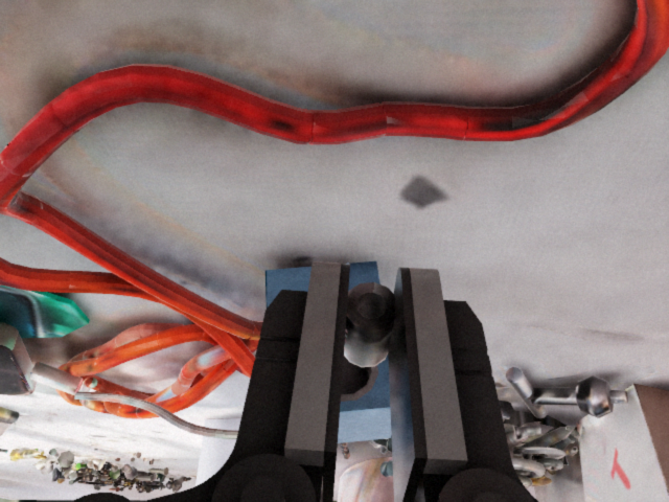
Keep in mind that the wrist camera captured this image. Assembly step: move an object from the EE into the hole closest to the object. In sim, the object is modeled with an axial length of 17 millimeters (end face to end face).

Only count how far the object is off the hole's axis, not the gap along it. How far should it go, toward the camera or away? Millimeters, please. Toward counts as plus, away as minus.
-4.9 mm
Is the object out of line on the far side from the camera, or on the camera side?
On the camera side, 4.9 mm.
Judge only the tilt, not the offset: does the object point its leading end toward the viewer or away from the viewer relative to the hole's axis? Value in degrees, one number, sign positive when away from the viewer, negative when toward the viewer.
-3.8
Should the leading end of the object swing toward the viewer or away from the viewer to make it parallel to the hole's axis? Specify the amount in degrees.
3.8° away
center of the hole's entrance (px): (343, 367)
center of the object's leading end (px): (364, 347)
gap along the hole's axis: 25.5 mm
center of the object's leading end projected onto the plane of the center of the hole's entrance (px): (360, 387)
